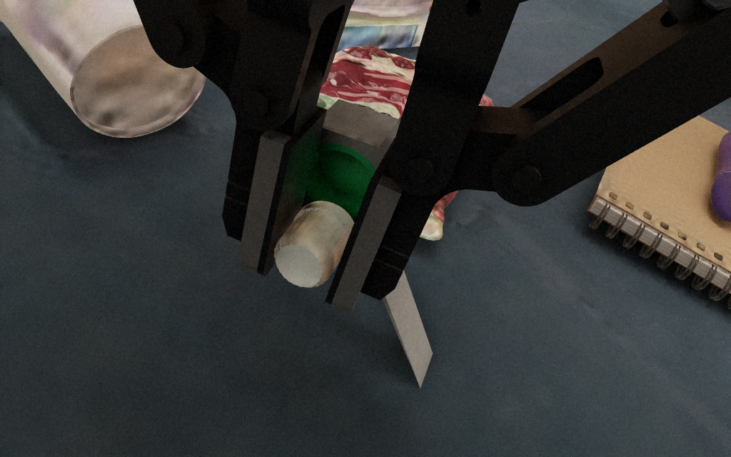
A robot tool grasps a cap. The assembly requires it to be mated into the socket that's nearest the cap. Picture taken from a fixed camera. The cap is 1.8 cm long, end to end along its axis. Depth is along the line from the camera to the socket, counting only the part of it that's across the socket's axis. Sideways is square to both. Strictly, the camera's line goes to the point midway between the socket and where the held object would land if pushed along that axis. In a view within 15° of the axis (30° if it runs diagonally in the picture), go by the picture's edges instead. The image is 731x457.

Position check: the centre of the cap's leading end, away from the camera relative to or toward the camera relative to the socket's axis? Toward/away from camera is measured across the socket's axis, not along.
away
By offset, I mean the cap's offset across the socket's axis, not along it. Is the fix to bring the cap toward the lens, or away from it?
Toward the lens, 8.4 mm.
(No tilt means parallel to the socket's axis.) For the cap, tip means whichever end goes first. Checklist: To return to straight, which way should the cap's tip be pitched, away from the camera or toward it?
The tip should be pitched 5° toward the camera.
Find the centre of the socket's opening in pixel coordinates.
(338, 184)
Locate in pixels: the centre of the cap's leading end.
(326, 227)
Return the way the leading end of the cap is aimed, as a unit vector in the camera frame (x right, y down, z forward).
[0.31, -0.50, 0.81]
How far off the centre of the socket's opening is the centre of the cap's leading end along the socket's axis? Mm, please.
6.6 mm
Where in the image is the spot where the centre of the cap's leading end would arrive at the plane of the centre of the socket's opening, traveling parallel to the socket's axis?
(336, 213)
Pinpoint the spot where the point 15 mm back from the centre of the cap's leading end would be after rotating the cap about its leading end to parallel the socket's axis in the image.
(301, 263)
